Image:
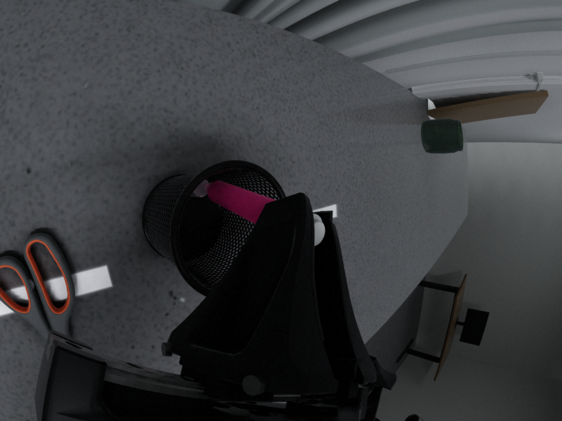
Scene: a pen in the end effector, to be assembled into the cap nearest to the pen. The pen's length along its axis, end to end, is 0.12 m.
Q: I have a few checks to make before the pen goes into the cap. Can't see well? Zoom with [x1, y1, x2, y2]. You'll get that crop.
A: [150, 140, 250, 240]
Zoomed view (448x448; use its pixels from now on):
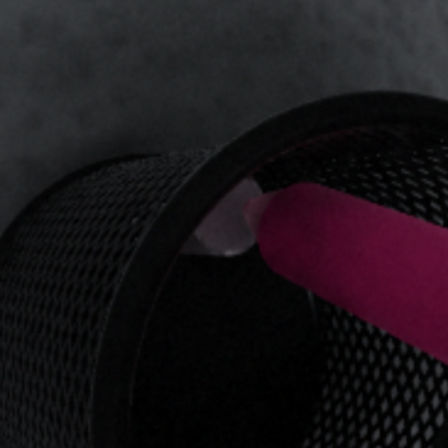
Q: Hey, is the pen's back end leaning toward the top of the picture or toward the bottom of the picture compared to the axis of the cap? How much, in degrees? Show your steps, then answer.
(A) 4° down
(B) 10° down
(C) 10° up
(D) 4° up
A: Leading end at x=250, y=208
50 mm back along its center line: x=383, y=266
If it were straight, that would be at x=408, y=205
The difference has a component of 60.4 px toward the bottom of the picture
At about 7.23 px/mm, that's 60.4 / 7.23 = 8.4 mm
Its back end leans asin(8.4 / 50) = 10° that way, so its leading end points toward the top of the picture
So: B
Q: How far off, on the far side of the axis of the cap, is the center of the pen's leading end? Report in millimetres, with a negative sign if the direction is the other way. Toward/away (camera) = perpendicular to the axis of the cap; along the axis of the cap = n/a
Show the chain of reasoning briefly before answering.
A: Leading end at x=250, y=208, cap at x=228, y=212
Gap along the axis ≈ 13.0 mm
Pushed straight in, it lands at x=219, y=208
Its miss has a component of 9.1 px nearer to the camera
Scale that way ≈ 4.87 px/mm
Offset = 9.1 / 4.87 = 1.9 mm
So: -1.9
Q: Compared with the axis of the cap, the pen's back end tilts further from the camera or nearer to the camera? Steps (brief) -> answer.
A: Leading end at x=250, y=208
50 mm back along its center line: x=383, y=266
If it were straight, that would be at x=408, y=205
The difference has a component of 22.1 px nearer to the camera
At about 6.03 px/mm, that's 22.1 / 6.03 = 3.7 mm
Its back end leans asin(3.7 / 50) = 4° that way, so its leading end points further from the camera
So: nearer
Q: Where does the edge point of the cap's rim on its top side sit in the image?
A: x=228, y=173
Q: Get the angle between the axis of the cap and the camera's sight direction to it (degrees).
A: 25
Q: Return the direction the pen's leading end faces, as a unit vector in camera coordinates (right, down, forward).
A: [-0.61, -0.24, 0.76]
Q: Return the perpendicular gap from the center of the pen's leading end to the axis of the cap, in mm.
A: 2.0
